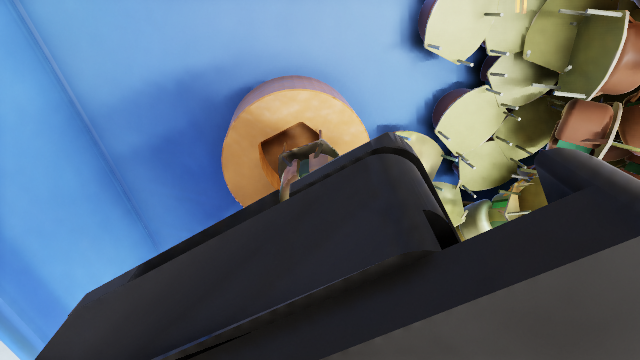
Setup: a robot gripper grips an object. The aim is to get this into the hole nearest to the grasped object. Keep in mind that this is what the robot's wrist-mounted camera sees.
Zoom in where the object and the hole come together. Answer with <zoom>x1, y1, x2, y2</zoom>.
<zoom>200, 80, 390, 270</zoom>
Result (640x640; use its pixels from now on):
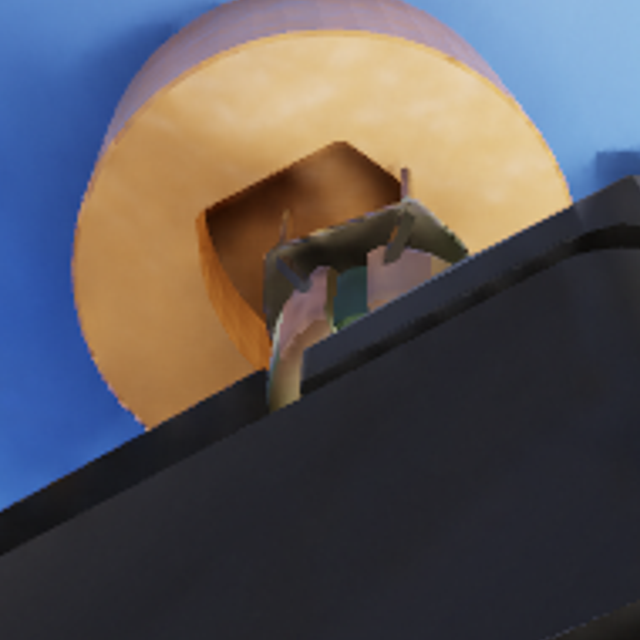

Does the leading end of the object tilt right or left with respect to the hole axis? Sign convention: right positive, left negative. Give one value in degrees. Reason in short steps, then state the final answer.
Leading end at (387, 286)
10 mm back along its center line: (387, 324)
If it were straight, that would be at (396, 320)
The difference has a component of 8.9 px left
At about 8.19 px/mm, that's 8.9 / 8.19 = 1.1 mm
Its back end leans asin(1.1 / 10) = 6° that way, so its leading end points right
Final answer: 6

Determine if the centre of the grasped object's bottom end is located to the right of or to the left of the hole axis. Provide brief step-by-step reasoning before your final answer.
Leading end at (387, 286), hole at (332, 286)
Gap along the axis ≈ 1.4 mm
Pushed straight in, it lands at (385, 282)
Its miss has a component of 52.9 px right
Scale that way ≈ 7.67 px/mm
Offset = 52.9 / 7.67 = 6.9 mm
Final answer: right

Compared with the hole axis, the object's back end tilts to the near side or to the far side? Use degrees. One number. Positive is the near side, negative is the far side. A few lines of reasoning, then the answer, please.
If it were straight, the object would be seen about 25° from end-on
It's seen about 27° from end-on
Its back end leans 27 - 25 = 2° to the far side, so its leading end points to the near side
Final answer: -2

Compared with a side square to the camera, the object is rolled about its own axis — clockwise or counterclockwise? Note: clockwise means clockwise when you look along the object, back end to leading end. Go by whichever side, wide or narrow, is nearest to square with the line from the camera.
counterclockwise
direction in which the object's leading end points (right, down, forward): [-0.02, -0.50, 0.87]
